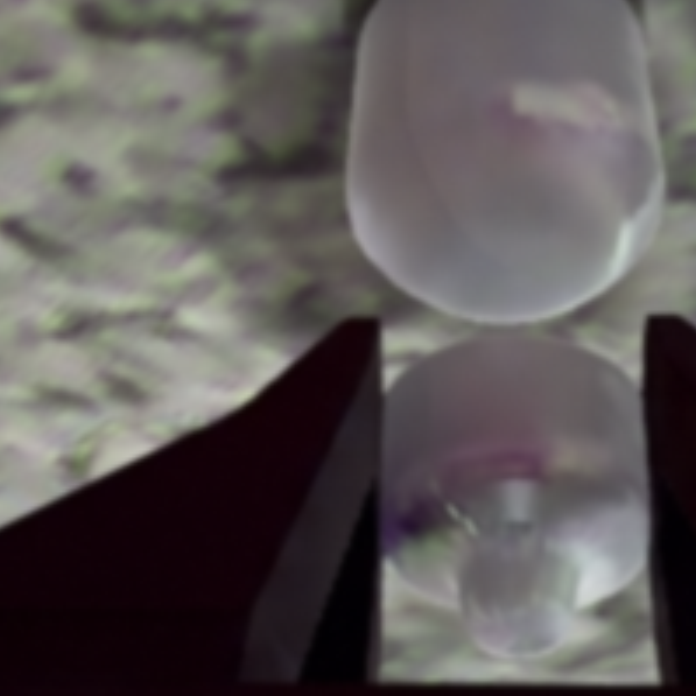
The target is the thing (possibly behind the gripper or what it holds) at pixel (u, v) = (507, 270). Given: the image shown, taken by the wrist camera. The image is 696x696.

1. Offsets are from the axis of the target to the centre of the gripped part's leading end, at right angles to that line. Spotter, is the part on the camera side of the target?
Yes
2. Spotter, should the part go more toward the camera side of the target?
No
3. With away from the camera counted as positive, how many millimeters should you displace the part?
1.7 mm
